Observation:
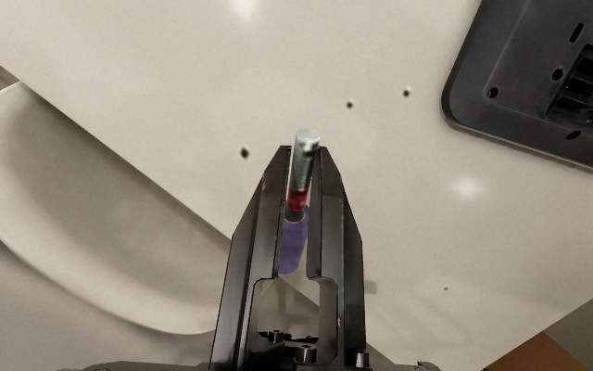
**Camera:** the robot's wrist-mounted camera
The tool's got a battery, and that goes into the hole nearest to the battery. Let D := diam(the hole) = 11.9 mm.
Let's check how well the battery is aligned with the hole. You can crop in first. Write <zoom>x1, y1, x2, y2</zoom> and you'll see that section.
<zoom>240, 150, 340, 250</zoom>
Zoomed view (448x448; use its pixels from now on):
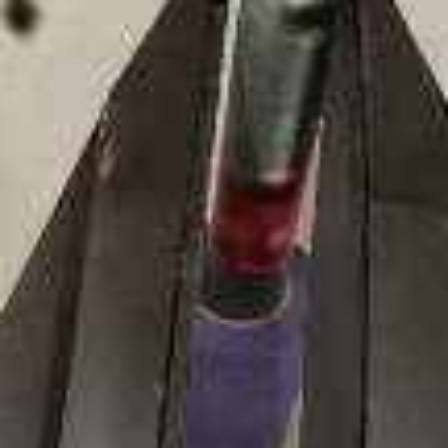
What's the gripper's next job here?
Tilt the battery's tail end 2° away from the viewer, pivoting on its leading end. Move the battery 0.002 m toward the viewer. Then slide it straight in.
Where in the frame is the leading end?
x=249, y=247
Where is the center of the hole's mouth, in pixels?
x=238, y=282
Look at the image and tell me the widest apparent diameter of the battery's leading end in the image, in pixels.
83
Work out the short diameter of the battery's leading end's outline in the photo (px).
62
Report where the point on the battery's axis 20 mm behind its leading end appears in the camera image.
x=271, y=125
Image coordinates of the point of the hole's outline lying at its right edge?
x=286, y=293
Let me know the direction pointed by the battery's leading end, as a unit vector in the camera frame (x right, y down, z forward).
[-0.12, 0.71, 0.69]
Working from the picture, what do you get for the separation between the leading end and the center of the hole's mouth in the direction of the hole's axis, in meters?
0.005
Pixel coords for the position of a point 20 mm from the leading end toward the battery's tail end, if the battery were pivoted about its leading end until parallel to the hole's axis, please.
x=275, y=122
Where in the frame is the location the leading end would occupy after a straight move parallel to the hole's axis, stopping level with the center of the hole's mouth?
x=244, y=273
